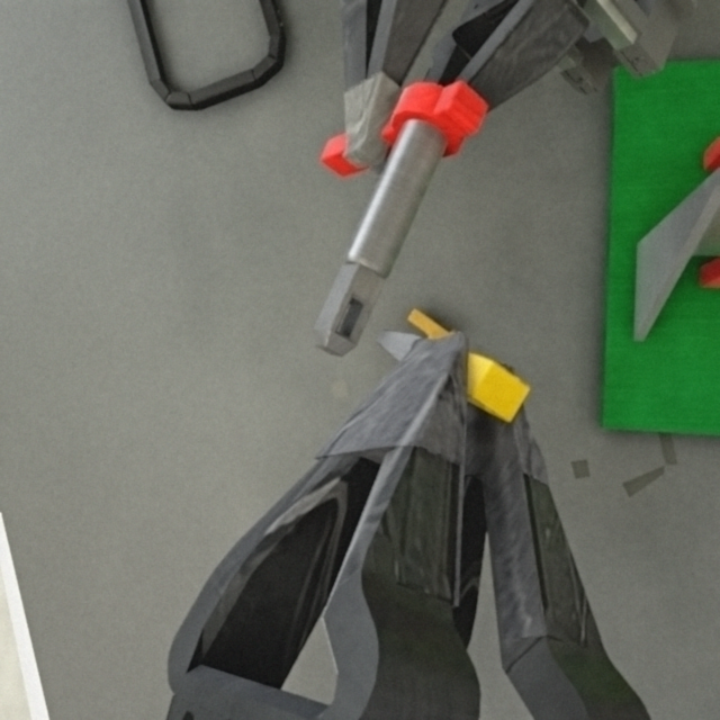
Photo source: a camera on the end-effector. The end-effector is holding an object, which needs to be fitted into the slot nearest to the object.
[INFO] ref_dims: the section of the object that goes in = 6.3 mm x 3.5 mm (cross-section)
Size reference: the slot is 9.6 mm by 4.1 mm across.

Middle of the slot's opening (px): (352, 317)
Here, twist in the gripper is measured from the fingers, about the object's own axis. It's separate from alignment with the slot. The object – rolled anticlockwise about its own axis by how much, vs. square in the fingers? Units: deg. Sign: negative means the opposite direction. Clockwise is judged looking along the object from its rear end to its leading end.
-3
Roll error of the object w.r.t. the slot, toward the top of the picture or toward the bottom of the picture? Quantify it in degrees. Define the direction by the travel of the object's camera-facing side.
Up, 2°
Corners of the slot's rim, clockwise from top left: (353, 295), (367, 304), (351, 339), (337, 331)
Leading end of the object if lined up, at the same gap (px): (359, 317)
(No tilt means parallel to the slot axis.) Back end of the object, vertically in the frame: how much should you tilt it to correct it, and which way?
10°, up
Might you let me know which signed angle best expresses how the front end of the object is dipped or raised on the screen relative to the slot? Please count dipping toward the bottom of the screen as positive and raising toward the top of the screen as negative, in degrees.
-10°
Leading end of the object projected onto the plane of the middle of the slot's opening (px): (376, 337)
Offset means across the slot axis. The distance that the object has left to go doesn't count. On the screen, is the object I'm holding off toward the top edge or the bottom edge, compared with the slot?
bottom
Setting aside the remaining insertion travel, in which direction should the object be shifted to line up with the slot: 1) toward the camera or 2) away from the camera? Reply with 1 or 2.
1
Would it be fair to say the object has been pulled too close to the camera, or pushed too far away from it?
pushed
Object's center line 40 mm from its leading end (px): (477, 381)
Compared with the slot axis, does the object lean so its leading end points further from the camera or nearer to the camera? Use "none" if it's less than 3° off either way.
Further
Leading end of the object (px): (383, 338)
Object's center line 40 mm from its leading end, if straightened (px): (493, 346)
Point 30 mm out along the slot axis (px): (425, 319)
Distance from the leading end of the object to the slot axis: 8.9 mm
